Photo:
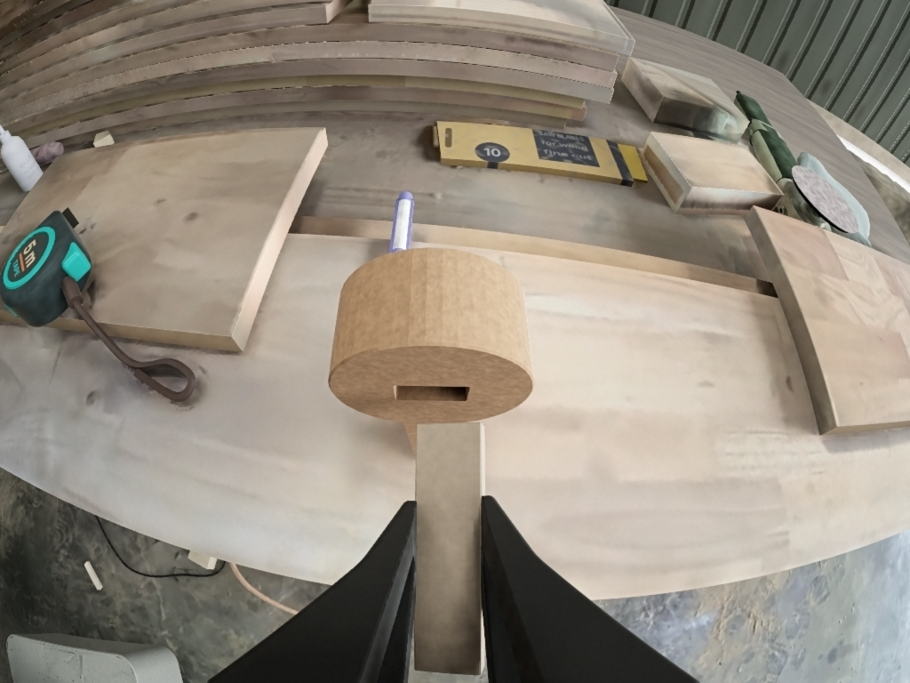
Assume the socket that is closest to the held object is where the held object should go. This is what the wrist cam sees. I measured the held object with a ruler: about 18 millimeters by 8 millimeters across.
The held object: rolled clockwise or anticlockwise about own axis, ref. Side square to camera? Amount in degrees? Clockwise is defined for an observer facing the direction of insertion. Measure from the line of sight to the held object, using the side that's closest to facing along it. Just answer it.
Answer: Anticlockwise, 11 deg
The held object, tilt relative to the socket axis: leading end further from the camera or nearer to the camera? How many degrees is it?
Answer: Nearer, 7 deg
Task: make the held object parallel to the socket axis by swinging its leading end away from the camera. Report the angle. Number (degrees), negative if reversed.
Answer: 7
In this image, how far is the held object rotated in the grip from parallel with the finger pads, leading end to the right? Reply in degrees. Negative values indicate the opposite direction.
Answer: 0
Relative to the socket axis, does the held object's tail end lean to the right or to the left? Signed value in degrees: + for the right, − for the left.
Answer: -1
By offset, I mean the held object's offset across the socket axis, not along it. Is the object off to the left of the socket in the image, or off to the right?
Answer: It's off to the right.
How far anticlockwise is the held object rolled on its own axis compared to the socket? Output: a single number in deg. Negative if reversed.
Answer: 14
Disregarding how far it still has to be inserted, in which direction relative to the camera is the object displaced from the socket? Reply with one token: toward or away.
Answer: away
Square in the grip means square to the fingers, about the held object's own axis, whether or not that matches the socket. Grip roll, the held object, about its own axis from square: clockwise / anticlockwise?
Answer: Anticlockwise
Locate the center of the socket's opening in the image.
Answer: (431, 393)
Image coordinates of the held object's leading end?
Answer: (451, 425)
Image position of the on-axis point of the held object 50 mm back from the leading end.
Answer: (450, 603)
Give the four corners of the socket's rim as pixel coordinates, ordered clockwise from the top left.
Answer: (393, 385), (470, 386), (466, 401), (395, 399)
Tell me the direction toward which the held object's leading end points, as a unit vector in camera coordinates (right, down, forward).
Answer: [0.00, -0.93, 0.37]
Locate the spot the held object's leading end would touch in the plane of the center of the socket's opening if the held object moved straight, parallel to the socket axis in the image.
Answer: (450, 396)
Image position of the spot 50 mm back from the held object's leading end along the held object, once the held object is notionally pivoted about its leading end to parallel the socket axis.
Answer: (453, 607)
